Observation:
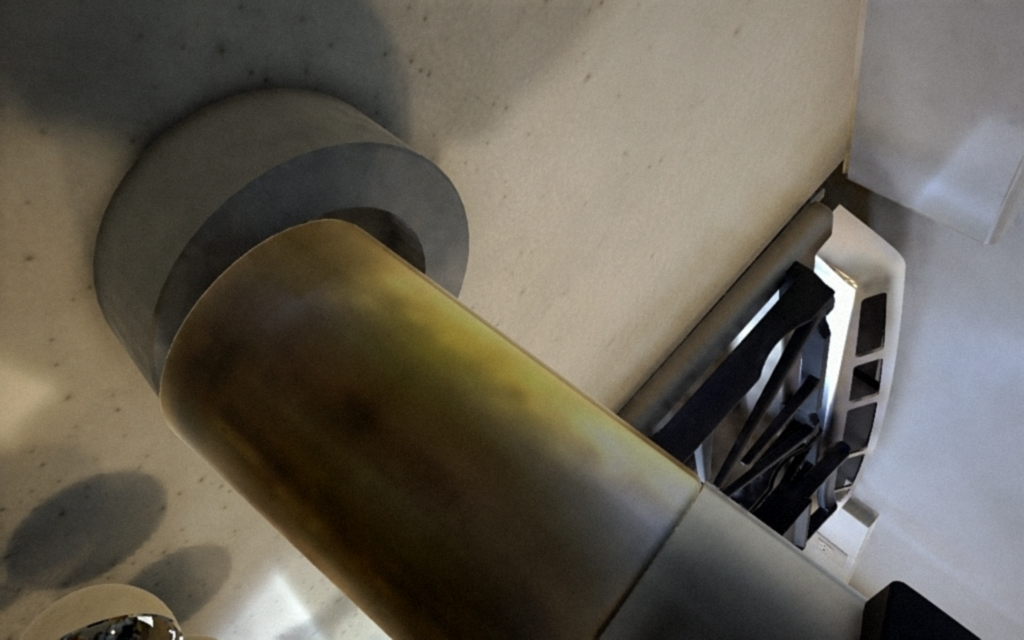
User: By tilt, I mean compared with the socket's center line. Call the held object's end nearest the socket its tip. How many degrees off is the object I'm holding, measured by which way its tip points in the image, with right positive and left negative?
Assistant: -6°

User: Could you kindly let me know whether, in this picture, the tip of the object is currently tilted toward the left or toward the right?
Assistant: The tip is tilted toward the left.

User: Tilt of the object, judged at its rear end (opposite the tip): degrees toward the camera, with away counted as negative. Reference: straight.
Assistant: -13°

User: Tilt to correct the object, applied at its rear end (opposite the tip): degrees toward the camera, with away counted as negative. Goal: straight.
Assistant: 13°

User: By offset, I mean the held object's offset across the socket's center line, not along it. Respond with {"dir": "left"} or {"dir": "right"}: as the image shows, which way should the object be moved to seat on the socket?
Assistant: {"dir": "right"}

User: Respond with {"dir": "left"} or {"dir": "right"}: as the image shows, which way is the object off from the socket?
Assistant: {"dir": "left"}

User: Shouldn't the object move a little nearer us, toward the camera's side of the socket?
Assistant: No

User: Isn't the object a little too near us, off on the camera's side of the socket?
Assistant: Yes

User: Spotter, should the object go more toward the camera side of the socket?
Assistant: No
